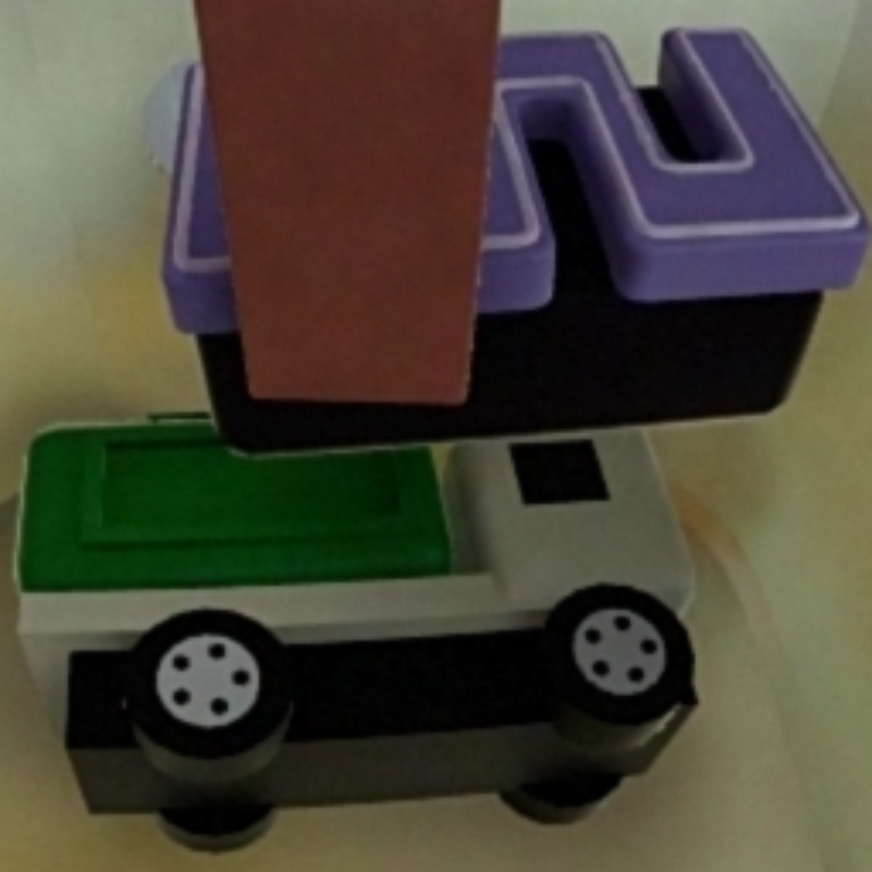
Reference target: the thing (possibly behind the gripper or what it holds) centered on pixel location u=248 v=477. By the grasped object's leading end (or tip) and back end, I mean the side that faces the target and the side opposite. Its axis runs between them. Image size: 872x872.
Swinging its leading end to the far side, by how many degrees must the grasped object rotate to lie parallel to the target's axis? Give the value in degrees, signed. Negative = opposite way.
-1.5
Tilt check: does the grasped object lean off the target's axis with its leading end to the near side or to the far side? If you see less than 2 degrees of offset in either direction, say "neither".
neither
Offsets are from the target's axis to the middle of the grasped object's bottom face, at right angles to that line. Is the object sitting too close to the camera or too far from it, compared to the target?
Too far
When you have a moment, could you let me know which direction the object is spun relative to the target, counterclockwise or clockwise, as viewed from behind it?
Clockwise
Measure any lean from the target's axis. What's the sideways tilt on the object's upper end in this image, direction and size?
Left, 7.3°
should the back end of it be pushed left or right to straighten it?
right
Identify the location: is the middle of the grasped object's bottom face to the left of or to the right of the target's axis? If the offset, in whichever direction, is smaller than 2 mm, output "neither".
Right
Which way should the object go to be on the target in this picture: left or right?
left
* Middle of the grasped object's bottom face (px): [492, 330]
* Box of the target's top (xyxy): [76, 415, 424, 544]
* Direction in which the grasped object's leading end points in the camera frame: [0.14, 0.68, 0.72]
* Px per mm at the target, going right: 7.4
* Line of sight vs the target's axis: 38.0 degrees
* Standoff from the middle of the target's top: 26 mm
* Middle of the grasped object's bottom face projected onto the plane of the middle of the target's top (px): [460, 468]
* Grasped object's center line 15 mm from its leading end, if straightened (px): [513, 232]
